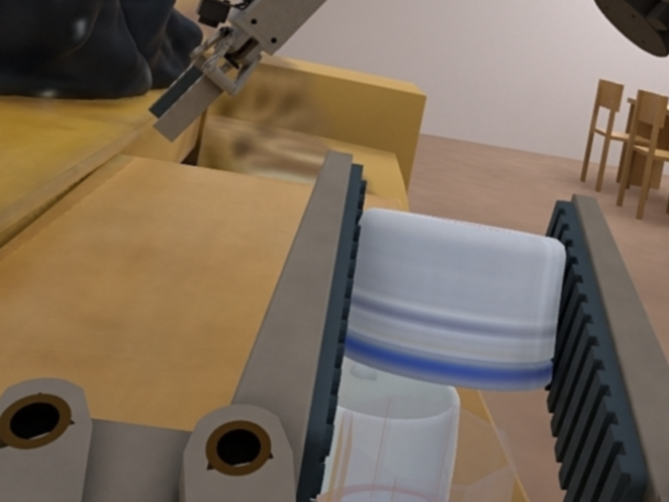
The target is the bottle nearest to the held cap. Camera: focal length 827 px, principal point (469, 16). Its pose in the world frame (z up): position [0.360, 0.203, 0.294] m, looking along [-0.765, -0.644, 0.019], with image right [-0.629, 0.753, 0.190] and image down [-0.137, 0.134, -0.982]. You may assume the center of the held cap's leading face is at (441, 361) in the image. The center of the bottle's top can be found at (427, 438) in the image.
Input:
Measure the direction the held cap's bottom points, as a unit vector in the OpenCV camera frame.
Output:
[-0.16, 0.96, -0.22]
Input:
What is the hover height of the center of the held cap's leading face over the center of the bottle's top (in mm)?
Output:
12 mm
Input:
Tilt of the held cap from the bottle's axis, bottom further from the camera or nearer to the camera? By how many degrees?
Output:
Nearer, 12 degrees
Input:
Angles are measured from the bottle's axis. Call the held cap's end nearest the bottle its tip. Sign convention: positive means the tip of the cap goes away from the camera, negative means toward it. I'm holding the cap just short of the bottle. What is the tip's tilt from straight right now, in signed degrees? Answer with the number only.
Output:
-12
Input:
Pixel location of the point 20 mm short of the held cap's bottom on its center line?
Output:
(462, 228)
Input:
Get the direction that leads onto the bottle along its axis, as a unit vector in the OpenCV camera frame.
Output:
[-0.19, 0.98, -0.02]
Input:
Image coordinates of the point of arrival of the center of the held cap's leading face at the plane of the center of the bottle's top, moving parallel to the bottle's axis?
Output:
(426, 438)
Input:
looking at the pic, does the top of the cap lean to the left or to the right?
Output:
left
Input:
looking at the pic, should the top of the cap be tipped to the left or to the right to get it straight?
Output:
right
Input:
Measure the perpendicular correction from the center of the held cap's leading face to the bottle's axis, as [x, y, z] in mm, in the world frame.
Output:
[-0.2, -0.1, 0.0]
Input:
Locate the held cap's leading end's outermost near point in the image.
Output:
(436, 384)
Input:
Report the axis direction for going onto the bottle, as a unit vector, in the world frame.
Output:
[0.00, 0.00, -1.00]
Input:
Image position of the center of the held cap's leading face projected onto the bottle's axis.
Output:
(441, 360)
